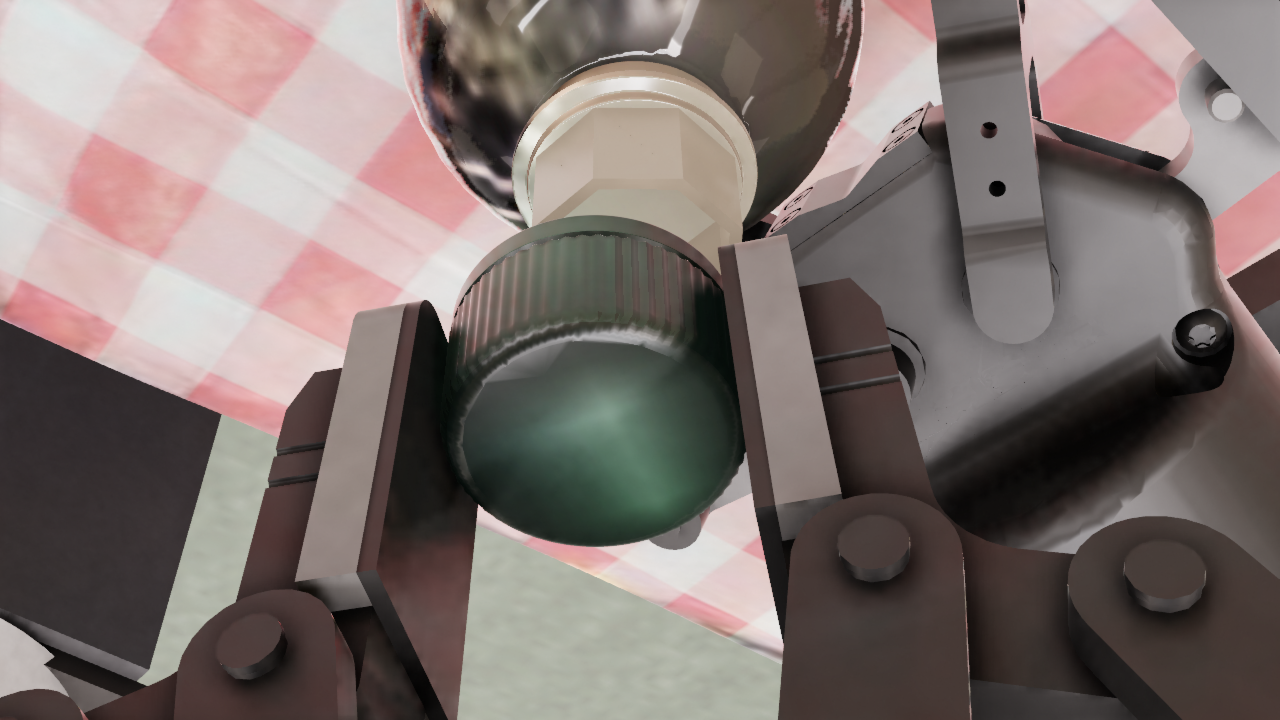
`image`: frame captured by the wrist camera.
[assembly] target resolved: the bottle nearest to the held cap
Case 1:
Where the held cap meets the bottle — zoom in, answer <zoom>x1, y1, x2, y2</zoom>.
<zoom>340, 120, 900, 680</zoom>
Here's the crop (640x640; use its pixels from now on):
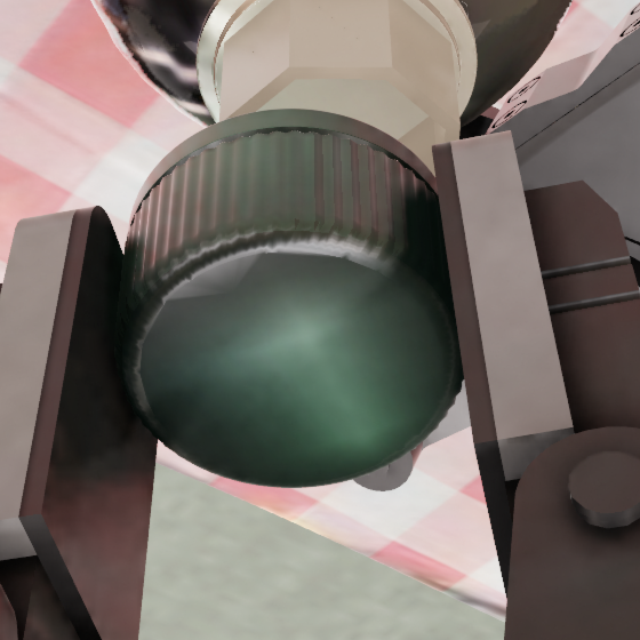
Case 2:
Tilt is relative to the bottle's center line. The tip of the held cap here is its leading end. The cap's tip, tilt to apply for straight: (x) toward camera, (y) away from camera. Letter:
x
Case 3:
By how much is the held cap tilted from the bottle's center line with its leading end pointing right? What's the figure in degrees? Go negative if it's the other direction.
0
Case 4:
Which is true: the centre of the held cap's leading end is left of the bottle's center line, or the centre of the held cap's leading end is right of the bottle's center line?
left
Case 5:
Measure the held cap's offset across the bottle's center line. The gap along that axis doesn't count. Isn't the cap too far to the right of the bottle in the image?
No
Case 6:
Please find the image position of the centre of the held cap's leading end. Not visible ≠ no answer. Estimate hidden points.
(291, 245)
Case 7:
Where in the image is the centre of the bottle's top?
(338, 163)
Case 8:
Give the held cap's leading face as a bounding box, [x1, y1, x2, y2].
[129, 106, 455, 368]
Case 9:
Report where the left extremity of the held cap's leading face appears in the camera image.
(128, 246)
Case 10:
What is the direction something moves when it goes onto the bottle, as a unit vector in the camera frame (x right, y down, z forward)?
[-0.01, -0.68, 0.73]
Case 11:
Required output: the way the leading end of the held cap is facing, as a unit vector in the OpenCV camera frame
[-0.02, -0.61, 0.79]
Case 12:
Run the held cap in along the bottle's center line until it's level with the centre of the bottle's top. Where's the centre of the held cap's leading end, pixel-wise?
(293, 165)
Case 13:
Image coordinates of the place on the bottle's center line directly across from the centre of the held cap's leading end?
(340, 243)
